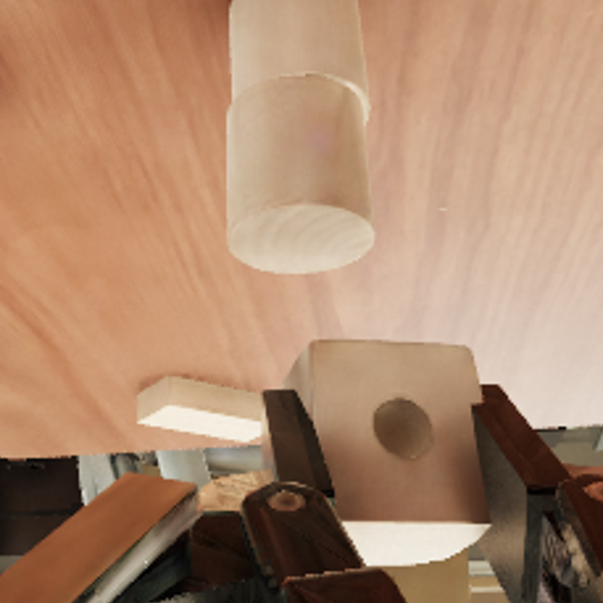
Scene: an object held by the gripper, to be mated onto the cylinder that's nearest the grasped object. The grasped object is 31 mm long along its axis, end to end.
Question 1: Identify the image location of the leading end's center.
(365, 373)
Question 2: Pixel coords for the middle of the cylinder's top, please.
(301, 242)
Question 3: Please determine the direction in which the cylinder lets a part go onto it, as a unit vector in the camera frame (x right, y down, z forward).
[-0.01, -0.88, 0.47]
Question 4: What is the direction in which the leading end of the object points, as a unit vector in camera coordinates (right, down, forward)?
[-0.02, -0.86, 0.51]
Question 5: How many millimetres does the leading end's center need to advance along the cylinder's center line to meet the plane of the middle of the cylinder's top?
28.1 mm
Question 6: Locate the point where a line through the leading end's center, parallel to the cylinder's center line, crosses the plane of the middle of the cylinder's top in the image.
(352, 236)
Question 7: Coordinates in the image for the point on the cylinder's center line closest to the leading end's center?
(310, 378)
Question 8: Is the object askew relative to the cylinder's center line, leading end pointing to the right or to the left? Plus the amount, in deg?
1 degree left
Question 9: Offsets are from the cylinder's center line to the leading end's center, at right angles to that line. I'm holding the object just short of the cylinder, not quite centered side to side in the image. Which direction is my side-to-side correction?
Leftward.
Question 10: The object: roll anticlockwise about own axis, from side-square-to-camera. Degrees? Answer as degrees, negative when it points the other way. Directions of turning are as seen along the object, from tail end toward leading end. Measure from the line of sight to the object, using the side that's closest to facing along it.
-20
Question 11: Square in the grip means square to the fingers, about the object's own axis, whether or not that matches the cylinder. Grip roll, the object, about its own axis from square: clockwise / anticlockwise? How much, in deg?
9 degrees clockwise
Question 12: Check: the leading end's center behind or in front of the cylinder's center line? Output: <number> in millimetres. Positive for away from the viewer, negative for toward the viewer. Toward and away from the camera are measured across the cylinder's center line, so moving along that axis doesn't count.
-0.9
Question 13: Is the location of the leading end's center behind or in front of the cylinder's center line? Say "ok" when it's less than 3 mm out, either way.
ok
